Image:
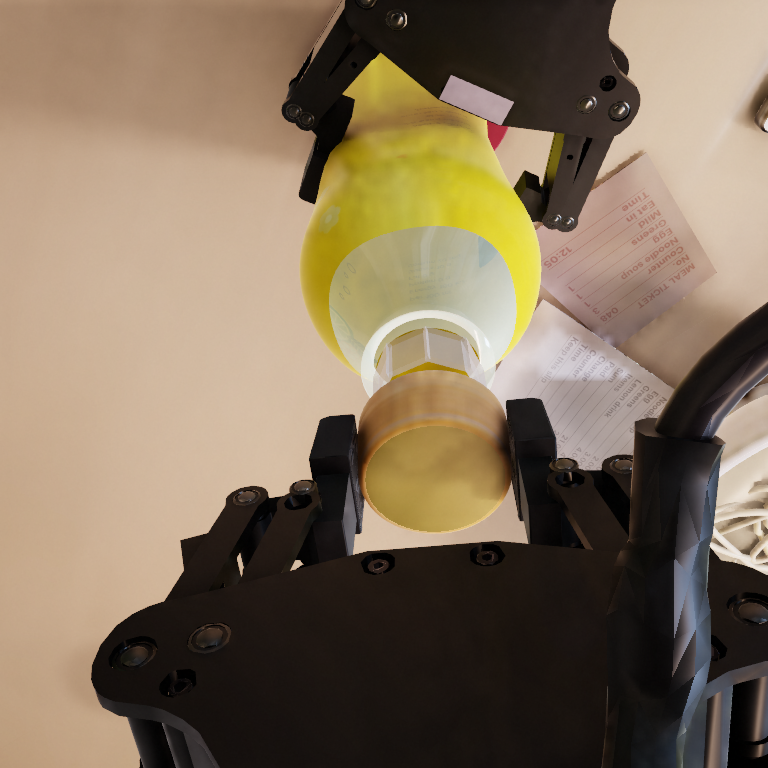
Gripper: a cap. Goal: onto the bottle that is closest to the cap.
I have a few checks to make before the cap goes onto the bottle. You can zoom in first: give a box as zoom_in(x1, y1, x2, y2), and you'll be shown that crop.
zoom_in(290, 260, 540, 510)
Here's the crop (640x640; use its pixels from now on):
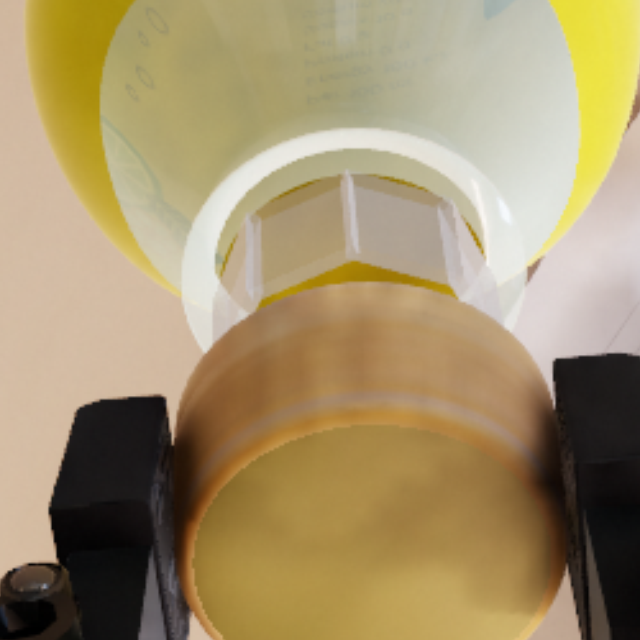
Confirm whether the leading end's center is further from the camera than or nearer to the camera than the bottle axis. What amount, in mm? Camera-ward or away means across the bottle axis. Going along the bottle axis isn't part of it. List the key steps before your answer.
Leading end at [364, 436], bottle at [359, 370]
Gap along the axis ≈ 11.7 mm
Pushed straight on, it lands at [358, 352]
Its miss has a component of 17.6 px nearer to the camera
Scale that way ≈ 9.2 px/mm
Offset = 17.6 / 9.2 = 1.9 mm
So: Nearer, 1.9 mm
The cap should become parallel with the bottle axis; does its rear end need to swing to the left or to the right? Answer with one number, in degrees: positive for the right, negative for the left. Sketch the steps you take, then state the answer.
Leading end at [364, 436]
10 mm back along its center line: [368, 513]
If it were straight, that would be at [370, 514]
The difference has a component of 1.9 px to the left
At about 12.66 px/mm, that's 1.9 / 12.66 = 0.2 mm
Its rear end leans asin(0.2 / 10) = 1° that way, so its leading end points to the right
So: 1
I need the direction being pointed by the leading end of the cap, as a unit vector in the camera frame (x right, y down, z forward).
[0.01, -0.57, 0.82]
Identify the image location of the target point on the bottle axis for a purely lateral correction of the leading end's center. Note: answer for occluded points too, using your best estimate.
[366, 454]
